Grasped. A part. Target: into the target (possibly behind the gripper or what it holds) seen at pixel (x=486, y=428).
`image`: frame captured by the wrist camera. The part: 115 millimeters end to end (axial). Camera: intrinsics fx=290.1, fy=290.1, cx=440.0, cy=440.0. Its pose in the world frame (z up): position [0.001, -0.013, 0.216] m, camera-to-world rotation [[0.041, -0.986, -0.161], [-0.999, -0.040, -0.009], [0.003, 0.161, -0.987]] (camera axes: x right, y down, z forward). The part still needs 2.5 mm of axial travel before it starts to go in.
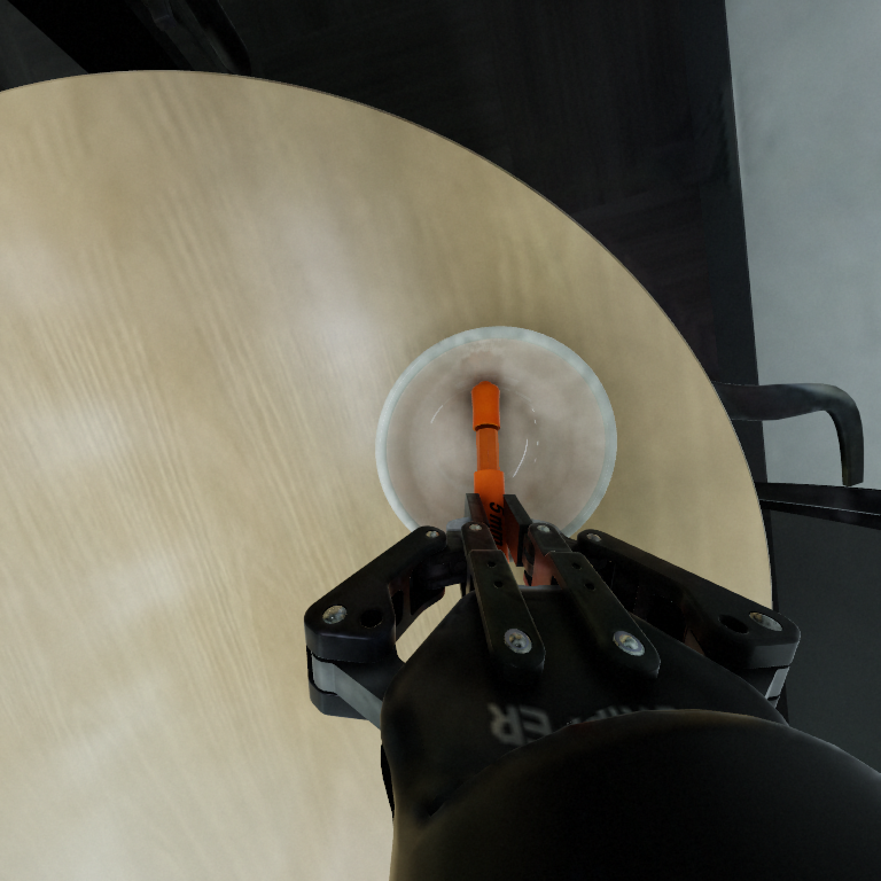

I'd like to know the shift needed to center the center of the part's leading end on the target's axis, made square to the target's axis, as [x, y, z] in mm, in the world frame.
[-0.1, 0.3, -0.1]
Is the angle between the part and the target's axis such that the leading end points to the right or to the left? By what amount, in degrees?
0°
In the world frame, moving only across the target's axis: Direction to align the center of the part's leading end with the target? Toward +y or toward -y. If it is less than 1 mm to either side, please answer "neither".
neither
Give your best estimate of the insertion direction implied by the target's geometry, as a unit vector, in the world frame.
[0.86, 0.00, -0.50]
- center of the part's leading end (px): (487, 432)
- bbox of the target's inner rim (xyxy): [474, 423, 498, 433]
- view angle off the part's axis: 67°
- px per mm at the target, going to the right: 1.6
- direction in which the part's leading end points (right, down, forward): [0.03, -0.93, 0.36]
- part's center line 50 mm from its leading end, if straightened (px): (489, 512)
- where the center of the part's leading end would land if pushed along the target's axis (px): (486, 428)
